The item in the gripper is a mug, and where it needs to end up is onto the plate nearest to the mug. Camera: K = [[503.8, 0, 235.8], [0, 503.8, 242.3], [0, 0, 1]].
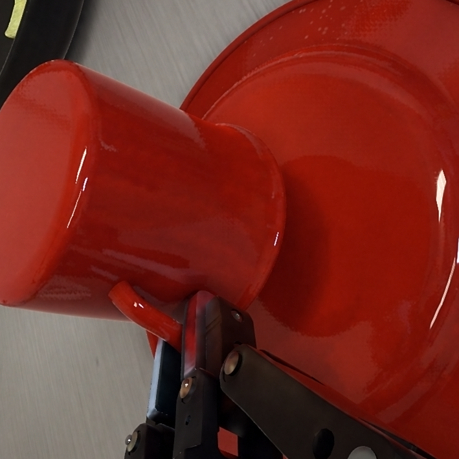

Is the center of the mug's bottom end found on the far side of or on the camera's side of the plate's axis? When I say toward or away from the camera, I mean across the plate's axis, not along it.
Far side

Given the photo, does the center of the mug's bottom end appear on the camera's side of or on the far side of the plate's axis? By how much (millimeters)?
6.3 mm to the far side

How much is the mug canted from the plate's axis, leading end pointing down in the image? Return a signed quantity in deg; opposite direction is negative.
+6

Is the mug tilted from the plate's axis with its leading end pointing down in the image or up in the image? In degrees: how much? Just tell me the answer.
6° down

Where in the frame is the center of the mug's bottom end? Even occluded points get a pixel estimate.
(202, 229)

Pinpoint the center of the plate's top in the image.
(268, 238)

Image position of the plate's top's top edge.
(290, 89)

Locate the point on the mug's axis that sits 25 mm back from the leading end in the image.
(156, 216)

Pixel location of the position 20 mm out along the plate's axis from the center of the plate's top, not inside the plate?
(239, 234)

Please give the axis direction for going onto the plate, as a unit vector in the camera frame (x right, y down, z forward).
[0.69, 0.09, 0.72]

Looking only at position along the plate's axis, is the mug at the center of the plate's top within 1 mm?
No

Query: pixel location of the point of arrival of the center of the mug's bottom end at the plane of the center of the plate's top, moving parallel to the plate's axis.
(258, 237)

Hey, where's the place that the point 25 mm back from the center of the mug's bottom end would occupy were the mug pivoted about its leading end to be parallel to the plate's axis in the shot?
(155, 222)

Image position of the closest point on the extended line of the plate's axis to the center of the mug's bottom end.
(212, 230)
